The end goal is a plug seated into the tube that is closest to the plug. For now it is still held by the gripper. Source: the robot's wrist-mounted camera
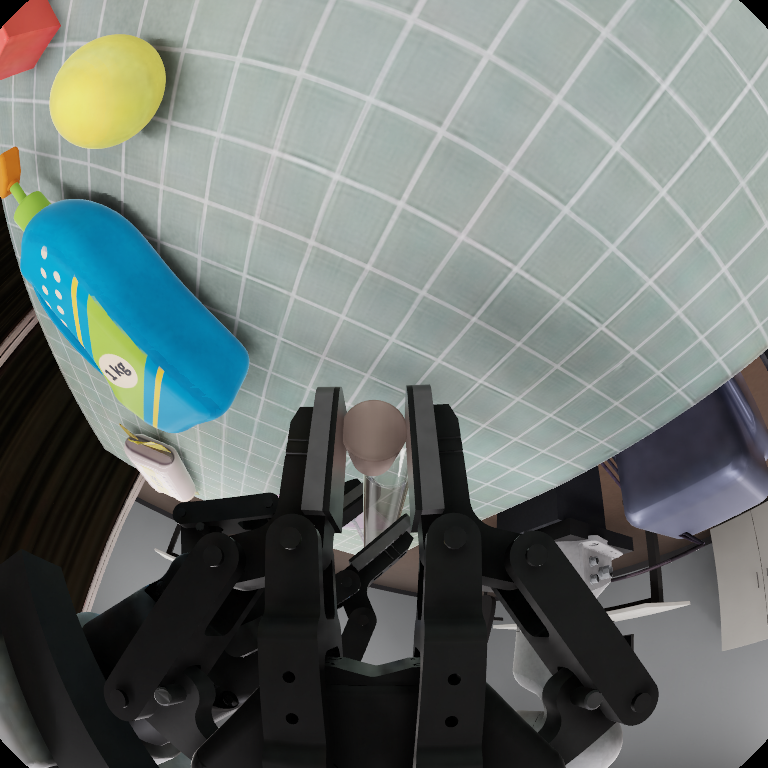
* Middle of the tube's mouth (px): (388, 464)
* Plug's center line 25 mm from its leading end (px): (374, 432)
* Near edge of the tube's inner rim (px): (387, 484)
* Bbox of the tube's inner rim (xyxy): [365, 444, 411, 484]
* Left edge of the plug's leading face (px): (351, 454)
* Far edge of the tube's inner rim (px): (390, 444)
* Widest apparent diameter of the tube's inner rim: 45 px
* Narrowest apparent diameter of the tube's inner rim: 39 px
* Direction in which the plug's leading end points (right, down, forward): [-0.05, 0.47, 0.88]
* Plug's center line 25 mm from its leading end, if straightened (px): (374, 417)
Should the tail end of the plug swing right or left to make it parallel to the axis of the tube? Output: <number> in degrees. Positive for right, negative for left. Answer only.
-1
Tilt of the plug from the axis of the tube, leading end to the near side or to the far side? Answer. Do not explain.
Far side
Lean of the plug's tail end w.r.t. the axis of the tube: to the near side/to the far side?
Near side
